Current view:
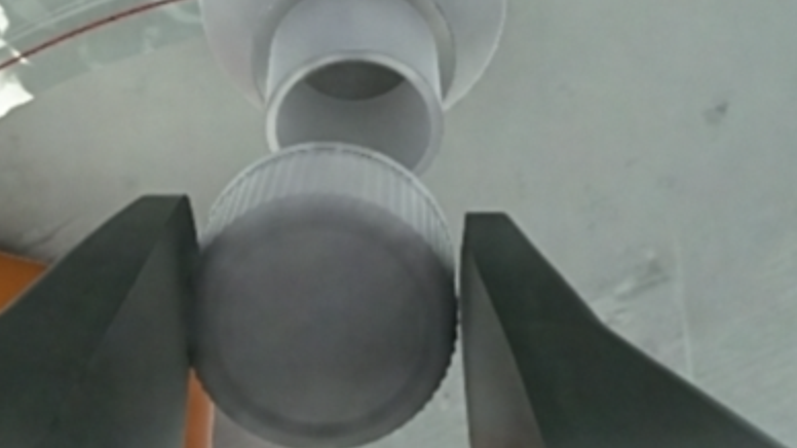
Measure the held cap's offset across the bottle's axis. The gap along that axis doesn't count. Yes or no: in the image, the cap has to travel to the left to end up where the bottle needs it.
No
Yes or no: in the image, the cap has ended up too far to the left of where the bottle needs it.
Yes
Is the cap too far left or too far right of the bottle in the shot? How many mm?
Left, 3.0 mm
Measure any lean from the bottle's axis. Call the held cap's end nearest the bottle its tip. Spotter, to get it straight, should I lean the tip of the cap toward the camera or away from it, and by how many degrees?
Toward the camera, 17°
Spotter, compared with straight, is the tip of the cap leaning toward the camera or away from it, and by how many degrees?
Away from the camera, 17°
